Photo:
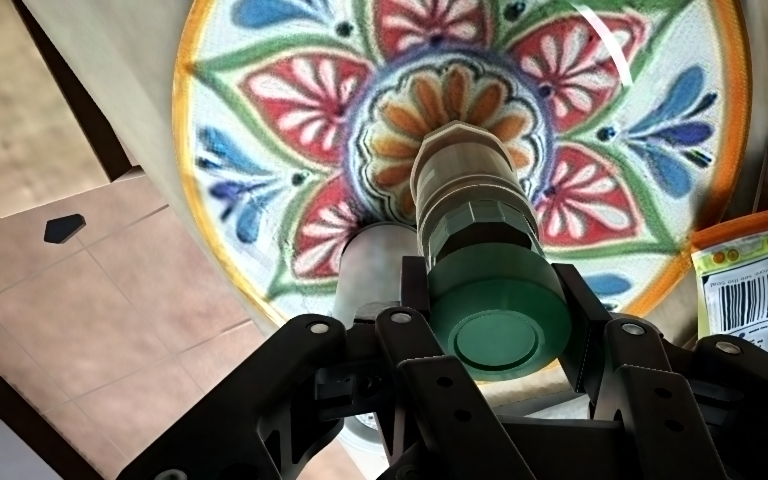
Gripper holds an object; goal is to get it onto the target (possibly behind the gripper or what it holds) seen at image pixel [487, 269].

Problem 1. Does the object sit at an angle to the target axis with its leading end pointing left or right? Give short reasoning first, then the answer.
Leading end at [489, 295]
10 mm back along its center line: [492, 320]
If it were straight, that would be at [494, 314]
The difference has a component of 3.1 px left
At about 3.65 px/mm, that's 3.1 / 3.65 = 0.8 mm
Its tail end leans asin(0.8 / 10) = 5° that way, so its leading end points right
So: Right
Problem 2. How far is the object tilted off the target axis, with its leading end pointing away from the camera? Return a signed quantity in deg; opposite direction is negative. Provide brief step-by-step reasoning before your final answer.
If it were straight, the object would be seen about 32° from end-on
It's seen about 43° from end-on
Its tail end leans 43 - 32 = 11° away from the camera, so its leading end points towards the camera
So: -11
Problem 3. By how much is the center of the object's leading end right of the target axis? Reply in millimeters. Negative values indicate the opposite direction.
-1.4
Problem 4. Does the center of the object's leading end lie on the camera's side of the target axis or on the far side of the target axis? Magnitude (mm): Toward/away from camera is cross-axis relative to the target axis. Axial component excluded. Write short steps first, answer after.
Leading end at [489, 295], target at [487, 269]
Gap along the axis ≈ 7.1 mm
Pushed straight on, it lands at [486, 283]
Its miss has a component of 13.1 px away from the camera
Scale that way ≈ 2.87 px/mm
Offset = 13.1 / 2.87 = 4.6 mm
So: Far side, 4.6 mm
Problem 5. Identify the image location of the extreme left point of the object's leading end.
[423, 308]
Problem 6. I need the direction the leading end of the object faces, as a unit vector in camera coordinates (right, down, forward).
[0.06, -0.61, 0.79]
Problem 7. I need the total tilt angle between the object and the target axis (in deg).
12°
